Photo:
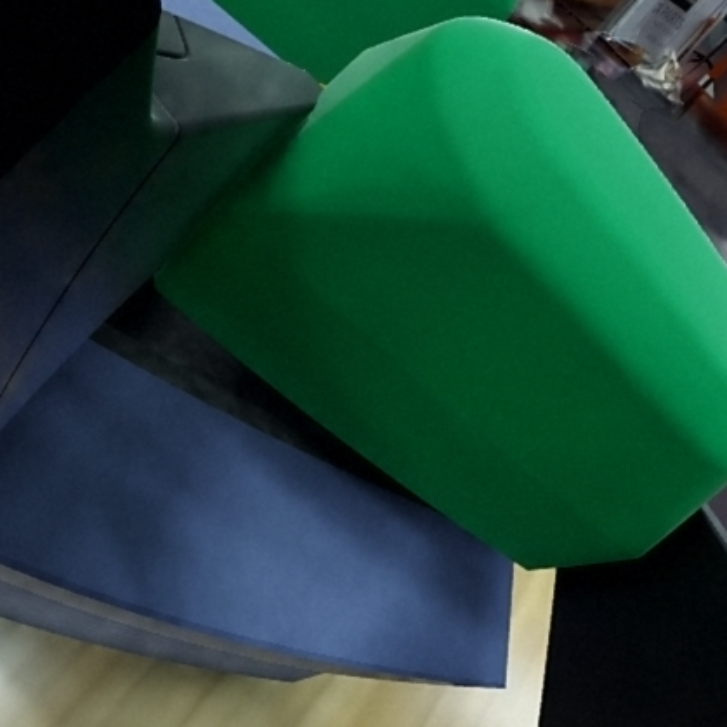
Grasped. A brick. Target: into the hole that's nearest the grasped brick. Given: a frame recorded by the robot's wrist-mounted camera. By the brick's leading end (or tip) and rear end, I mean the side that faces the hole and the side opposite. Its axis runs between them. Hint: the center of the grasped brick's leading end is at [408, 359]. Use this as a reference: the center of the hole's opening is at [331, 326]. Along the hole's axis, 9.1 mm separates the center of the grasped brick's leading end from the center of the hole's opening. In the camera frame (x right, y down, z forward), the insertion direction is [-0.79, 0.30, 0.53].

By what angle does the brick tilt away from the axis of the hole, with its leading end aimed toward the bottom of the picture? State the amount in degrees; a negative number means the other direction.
3
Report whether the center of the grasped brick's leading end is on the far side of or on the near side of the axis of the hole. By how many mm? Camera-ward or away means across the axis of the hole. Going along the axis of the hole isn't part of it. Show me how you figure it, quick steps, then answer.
Leading end at [408, 359], hole at [331, 326]
Gap along the axis ≈ 9.1 mm
Pushed straight in, it lands at [362, 375]
Its miss has a component of 10.2 px to the far side
Scale that way ≈ 5.04 px/mm
Offset = 10.2 / 5.04 = 2.0 mm
=> Far side, 2.0 mm
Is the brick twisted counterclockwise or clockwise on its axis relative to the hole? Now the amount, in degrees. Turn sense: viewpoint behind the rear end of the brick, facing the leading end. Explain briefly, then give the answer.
Across its leading end, its midline runs from [223, 193] to [553, 482]
Matched to the hole, that would run from [195, 237] to [559, 441]
So it's rolled about 13° clockwise
=> Clockwise, 13 degrees
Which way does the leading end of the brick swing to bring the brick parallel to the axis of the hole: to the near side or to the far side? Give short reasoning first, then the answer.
If it were straight, the brick would be seen about 49° from end-on
It's seen about 44° from end-on
Its rear end leans 49 - 44 = 5° to the near side, so its leading end points to the far side
=> Near side
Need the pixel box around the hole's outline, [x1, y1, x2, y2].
[79, 107, 484, 509]
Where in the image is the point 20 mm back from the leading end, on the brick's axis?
[521, 310]
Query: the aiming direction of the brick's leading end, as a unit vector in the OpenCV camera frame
[-0.72, 0.32, 0.61]
